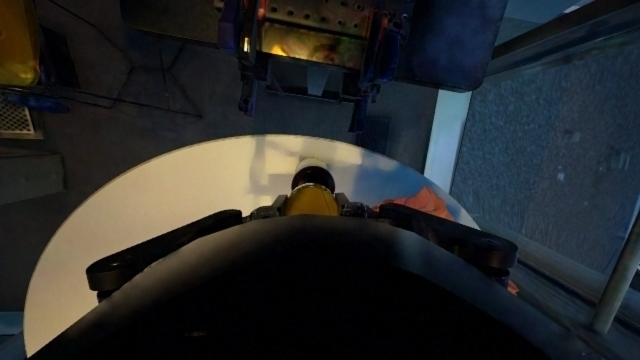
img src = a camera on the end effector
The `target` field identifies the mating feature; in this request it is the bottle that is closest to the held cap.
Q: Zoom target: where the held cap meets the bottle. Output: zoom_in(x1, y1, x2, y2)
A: zoom_in(250, 140, 350, 240)
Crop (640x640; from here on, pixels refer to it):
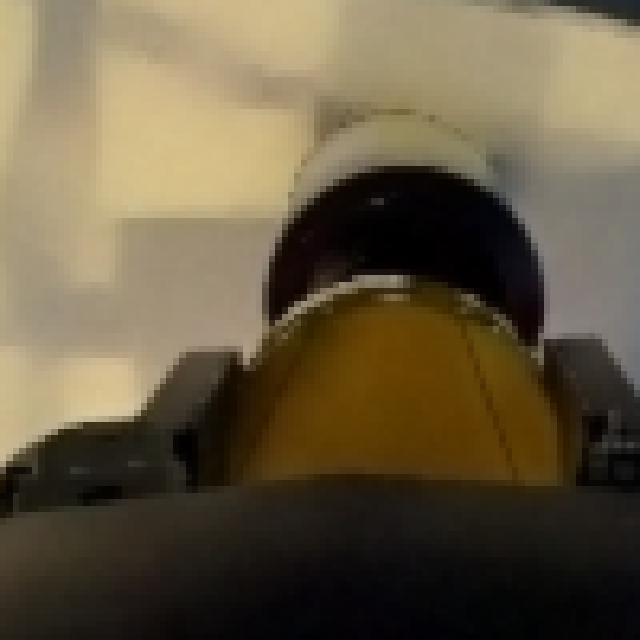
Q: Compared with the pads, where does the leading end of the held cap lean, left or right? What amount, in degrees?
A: Left, 0.7°
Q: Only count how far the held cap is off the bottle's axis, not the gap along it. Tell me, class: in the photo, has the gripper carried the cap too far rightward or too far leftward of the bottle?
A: It has carried it too far leftward.
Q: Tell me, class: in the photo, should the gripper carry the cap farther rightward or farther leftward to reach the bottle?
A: It should carry it farther rightward.
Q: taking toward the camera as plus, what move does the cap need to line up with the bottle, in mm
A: -2 mm
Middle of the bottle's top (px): [411, 353]
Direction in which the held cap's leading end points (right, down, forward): [-0.06, -0.16, 0.99]
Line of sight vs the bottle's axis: 18.5°
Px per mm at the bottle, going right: 6.4
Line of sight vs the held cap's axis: 16.9°
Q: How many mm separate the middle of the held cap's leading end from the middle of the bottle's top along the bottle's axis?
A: Can't tell exactly from this far: probably 24 to 44 mm. A closer look would settle it.
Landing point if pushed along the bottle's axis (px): [387, 342]
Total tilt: 5.0°
